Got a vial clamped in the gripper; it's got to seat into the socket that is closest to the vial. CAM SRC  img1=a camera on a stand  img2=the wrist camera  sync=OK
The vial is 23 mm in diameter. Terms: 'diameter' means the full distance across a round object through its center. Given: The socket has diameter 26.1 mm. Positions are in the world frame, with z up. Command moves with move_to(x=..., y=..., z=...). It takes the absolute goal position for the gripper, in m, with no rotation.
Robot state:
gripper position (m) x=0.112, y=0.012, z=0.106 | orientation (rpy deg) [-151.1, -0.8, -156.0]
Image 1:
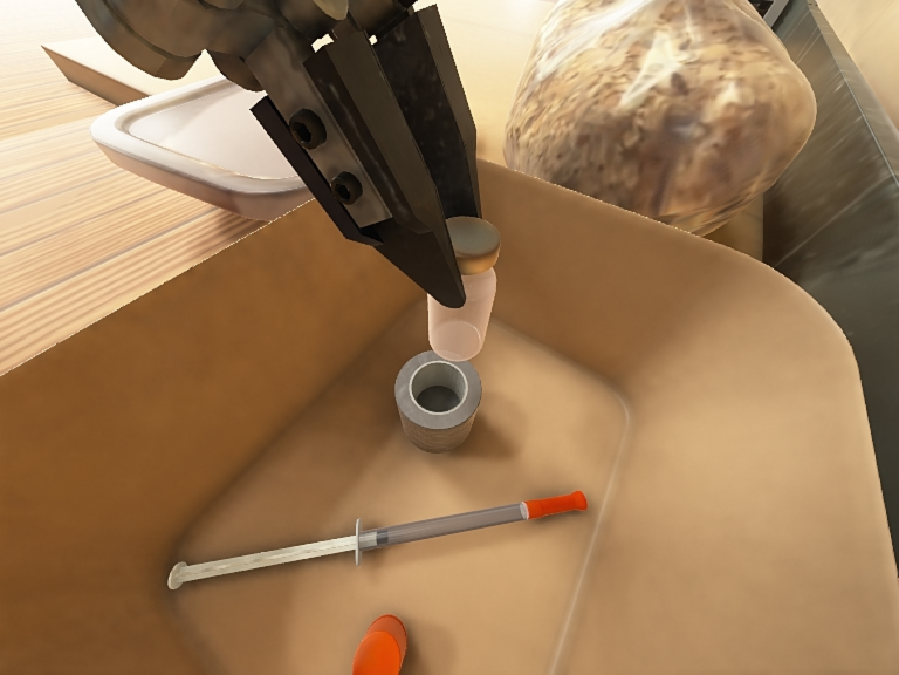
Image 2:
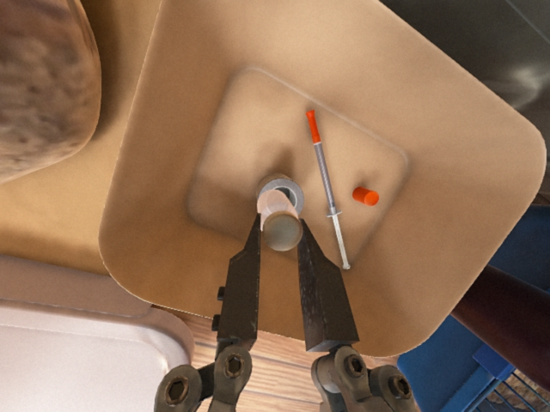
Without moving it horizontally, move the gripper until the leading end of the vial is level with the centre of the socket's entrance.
move_to(x=0.112, y=0.012, z=0.080)
